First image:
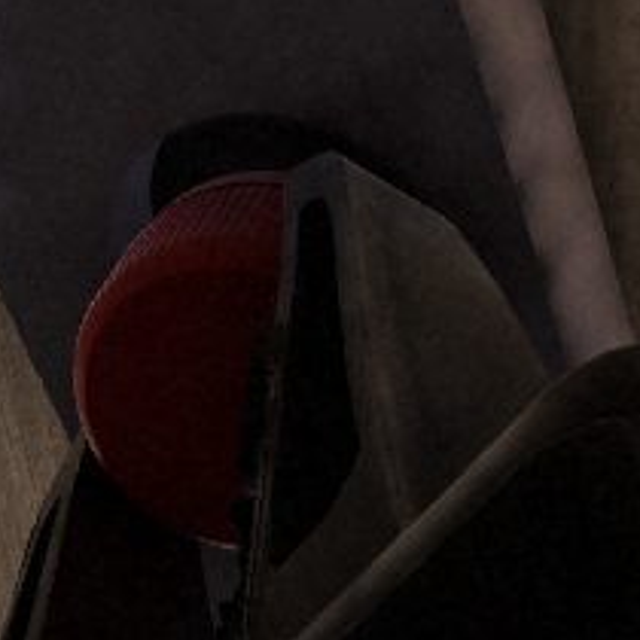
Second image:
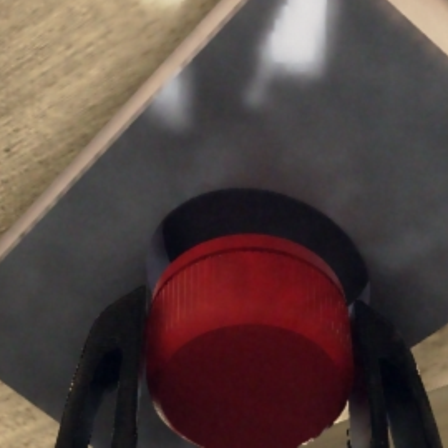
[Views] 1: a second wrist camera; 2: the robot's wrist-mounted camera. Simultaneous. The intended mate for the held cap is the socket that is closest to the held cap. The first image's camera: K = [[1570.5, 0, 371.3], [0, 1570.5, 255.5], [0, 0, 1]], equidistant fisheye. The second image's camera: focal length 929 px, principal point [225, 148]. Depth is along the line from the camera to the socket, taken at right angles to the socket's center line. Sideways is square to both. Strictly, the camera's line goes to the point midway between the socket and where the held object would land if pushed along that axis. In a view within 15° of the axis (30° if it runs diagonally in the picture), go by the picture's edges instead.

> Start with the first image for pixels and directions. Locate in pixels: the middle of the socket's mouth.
[283, 286]
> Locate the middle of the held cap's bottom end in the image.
[279, 327]
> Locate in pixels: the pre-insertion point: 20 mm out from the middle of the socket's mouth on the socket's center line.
[204, 410]
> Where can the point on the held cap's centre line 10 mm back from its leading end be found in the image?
[253, 375]
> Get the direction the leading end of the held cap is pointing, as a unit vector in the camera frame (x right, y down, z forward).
[0.18, -0.38, 0.91]
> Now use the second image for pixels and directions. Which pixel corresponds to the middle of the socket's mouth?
[255, 283]
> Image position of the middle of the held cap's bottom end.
[248, 312]
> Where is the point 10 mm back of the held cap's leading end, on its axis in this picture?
[249, 358]
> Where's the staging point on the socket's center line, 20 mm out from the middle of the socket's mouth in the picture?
[230, 372]
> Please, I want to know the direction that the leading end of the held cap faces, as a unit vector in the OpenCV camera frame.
[0.01, -0.52, 0.85]
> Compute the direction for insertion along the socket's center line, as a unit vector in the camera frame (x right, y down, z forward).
[0.21, -0.51, 0.84]
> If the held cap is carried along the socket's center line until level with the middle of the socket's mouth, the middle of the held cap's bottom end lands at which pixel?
[254, 292]
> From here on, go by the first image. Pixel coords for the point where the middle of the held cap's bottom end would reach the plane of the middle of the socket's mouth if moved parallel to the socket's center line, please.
[297, 298]
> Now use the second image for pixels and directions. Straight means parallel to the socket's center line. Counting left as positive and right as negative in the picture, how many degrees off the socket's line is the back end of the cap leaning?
-11.4°
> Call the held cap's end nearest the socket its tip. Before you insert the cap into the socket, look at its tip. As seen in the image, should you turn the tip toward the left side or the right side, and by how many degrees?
The right side, 11.4 degrees
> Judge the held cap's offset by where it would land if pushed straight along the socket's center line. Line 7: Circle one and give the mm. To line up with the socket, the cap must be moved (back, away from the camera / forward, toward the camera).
Forward, toward the camera, 1.8 mm
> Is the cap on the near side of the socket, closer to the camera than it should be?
No
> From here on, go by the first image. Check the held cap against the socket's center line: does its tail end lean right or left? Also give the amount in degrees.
1.1° right
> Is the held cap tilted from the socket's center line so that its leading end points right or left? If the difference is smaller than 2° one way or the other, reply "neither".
neither
